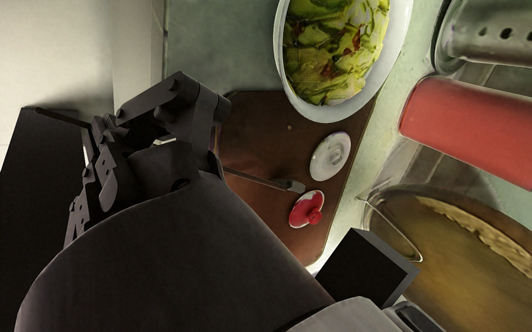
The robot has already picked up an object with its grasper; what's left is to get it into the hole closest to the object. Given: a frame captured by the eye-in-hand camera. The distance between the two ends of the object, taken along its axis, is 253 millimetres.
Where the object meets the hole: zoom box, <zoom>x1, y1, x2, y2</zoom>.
<zoom>240, 140, 340, 240</zoom>
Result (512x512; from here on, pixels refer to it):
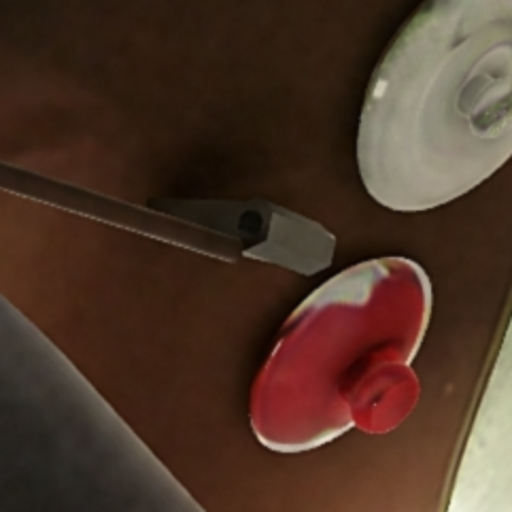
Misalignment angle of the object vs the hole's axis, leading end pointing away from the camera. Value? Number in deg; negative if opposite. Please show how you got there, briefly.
If it were straight, the object would be seen about 38° from end-on
It's seen about 36° from end-on
Its back end leans 38 - 36 = 2° closer to the camera, so its leading end points farther from the camera
=> +2
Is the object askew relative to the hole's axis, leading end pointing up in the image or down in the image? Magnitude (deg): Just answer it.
up, 2°
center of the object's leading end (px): (237, 251)
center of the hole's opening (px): (250, 223)
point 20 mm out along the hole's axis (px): (203, 204)
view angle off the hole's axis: 38°
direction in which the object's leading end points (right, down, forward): [0.62, 0.24, 0.75]
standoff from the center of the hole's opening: 1.6 mm
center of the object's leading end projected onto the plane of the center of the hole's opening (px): (241, 252)
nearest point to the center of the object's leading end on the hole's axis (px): (246, 222)
